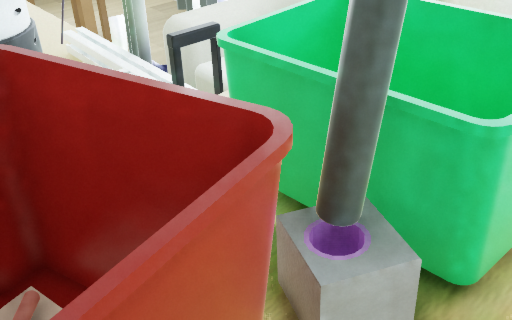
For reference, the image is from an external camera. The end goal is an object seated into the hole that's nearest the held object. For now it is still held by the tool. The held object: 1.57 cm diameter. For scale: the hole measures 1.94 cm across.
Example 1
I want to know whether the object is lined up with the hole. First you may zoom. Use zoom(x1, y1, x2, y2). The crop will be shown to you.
zoom(190, 30, 470, 310)
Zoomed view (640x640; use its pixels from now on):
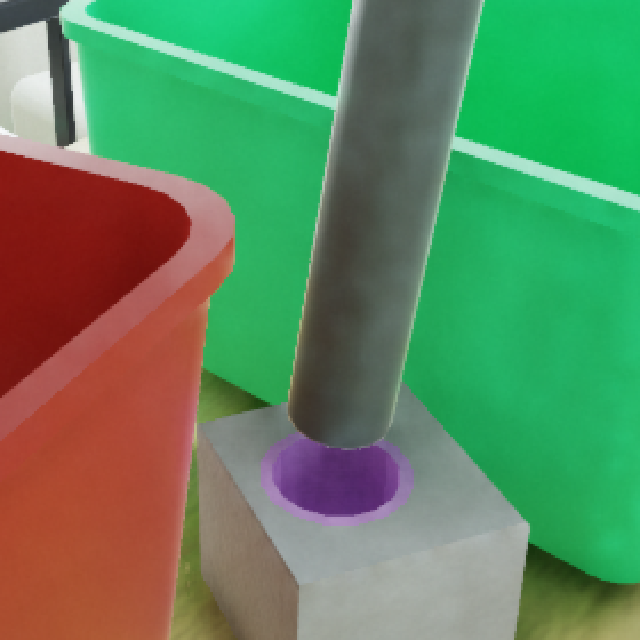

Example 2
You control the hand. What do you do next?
Swing the object's tail end 7° left, pivoting on its leading end. Shift the object 3 mm towards the camera. Then guide it straight in.
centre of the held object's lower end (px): [337, 422]
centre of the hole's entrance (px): [336, 473]
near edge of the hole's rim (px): [334, 516]
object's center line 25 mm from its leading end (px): [364, 281]
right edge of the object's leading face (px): [389, 430]
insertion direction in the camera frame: [0.04, 0.85, 0.53]
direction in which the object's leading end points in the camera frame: [-0.08, 0.85, 0.52]
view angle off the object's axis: 54°
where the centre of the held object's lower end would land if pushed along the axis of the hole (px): [335, 463]
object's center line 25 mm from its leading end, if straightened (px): [342, 281]
